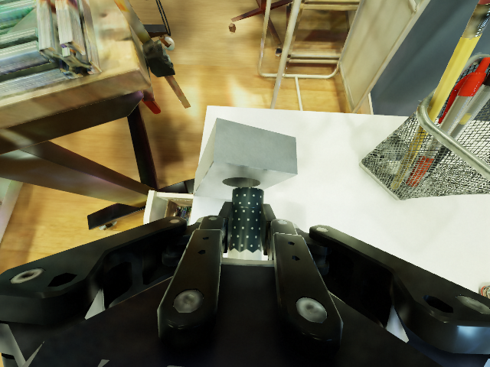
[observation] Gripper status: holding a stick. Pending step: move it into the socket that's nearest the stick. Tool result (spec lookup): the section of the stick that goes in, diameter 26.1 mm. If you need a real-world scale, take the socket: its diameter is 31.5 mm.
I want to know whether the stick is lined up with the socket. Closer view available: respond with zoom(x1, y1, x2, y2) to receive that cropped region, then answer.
zoom(190, 160, 310, 280)
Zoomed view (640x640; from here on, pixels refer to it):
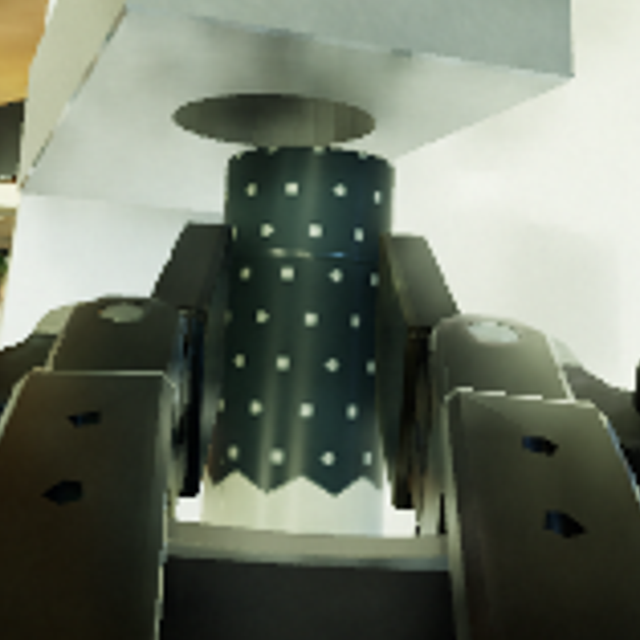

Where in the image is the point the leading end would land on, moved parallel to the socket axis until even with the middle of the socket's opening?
[312, 125]

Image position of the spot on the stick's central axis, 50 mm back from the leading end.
[297, 509]

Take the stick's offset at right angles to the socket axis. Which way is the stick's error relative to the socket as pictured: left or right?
Right

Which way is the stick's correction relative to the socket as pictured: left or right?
Left

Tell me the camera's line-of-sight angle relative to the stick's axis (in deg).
78.1°

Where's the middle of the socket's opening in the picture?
[274, 123]

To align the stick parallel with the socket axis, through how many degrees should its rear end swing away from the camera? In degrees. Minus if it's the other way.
-1.0

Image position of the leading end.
[311, 163]

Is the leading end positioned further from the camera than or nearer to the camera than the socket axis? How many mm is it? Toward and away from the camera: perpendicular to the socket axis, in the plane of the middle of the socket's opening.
Can't tell exactly from this view: probably between 5.0 mm nearer and 6.0 mm further. I'd look again from closer, or from another side.

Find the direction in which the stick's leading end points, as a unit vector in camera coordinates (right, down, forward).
[0.04, -0.97, 0.24]

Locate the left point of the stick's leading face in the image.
[226, 159]
